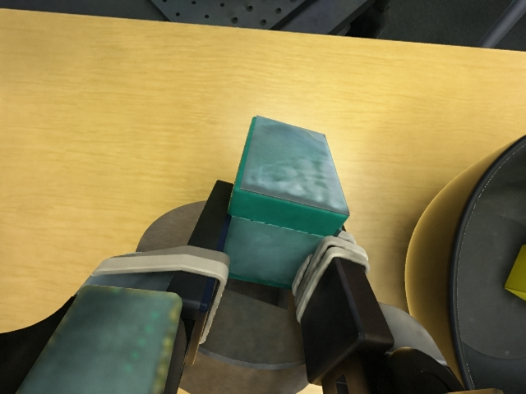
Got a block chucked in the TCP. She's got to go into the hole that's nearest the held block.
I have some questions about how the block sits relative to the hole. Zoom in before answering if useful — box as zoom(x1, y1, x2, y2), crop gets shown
zoom(70, 90, 330, 350)
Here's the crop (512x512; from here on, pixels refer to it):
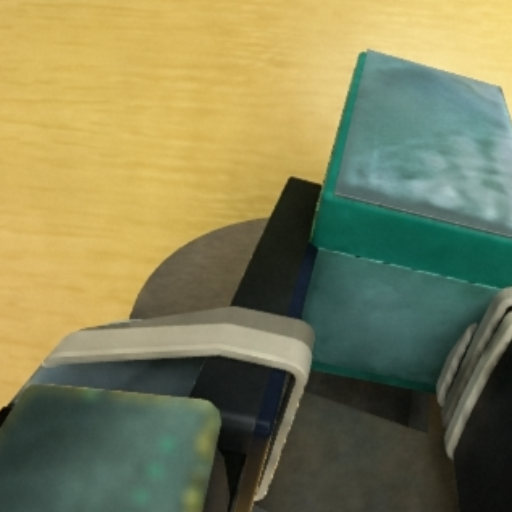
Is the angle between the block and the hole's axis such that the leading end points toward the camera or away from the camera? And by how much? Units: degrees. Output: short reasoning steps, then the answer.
If it were straight, the block would be seen about 56° from end-on
It's seen about 40° from end-on
Its rear end leans 56 - 40 = 16° toward the camera, so its leading end points away from the camera
Final answer: away, 16°
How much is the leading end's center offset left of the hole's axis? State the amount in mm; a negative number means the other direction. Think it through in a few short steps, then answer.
Leading end at (373, 286), hole at (361, 316)
Gap along the axis ≈ 6.4 mm
Pushed straight in, it lands at (364, 312)
Its miss has a component of 2.1 px right
Scale that way ≈ 5.01 px/mm
Offset = 2.1 / 5.01 = 0.4 mm
Final answer: -0.4
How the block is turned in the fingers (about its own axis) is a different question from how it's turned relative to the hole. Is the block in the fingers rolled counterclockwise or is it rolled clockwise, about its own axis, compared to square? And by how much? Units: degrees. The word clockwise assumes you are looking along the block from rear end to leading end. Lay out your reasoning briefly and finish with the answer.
Across its leading end, its midline runs from (307, 272) to (437, 300)
Square in the fingers, that would run from (307, 271) to (437, 301)
So it's rolled about 1° counterclockwise
Final answer: counterclockwise, 1°
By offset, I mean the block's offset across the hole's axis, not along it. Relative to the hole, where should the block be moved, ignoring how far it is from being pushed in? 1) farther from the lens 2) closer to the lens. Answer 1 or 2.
2
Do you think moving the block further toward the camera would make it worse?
No
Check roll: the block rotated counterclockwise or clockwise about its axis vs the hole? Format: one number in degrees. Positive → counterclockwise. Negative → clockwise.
9
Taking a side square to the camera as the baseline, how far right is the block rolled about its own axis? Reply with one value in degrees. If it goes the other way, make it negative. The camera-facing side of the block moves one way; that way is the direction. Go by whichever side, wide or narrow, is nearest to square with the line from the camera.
12
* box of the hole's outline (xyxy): [242, 243, 436, 433]
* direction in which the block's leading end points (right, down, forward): [-0.25, 0.72, 0.65]
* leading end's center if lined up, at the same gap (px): (369, 291)
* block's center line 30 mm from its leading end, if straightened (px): (422, 143)
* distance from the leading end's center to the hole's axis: 1.8 mm
